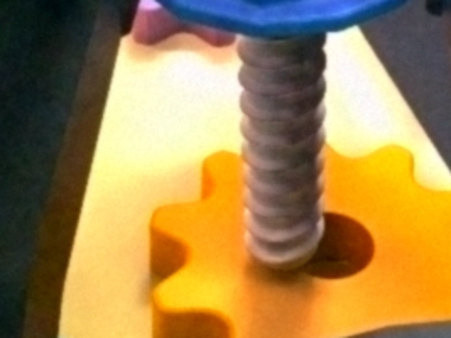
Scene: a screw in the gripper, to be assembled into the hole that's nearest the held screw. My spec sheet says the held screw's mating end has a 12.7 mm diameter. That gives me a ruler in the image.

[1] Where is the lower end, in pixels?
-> (283, 242)
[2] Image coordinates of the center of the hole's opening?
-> (328, 244)
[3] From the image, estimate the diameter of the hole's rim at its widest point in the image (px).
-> 91
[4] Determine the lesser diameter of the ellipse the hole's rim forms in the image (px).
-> 65
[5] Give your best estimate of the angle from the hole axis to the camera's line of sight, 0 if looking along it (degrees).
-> 46
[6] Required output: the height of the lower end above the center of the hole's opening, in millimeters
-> 3.2
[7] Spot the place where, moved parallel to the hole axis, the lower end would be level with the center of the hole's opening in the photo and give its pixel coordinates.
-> (282, 258)
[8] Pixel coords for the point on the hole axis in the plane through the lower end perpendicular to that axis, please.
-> (330, 228)
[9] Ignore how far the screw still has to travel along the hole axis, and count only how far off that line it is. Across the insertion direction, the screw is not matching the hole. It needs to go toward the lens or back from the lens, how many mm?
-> Back from the lens, 3.7 mm.
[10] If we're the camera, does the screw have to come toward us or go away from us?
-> away from us
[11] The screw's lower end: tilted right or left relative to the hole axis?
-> Right
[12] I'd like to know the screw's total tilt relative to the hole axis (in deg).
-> 4
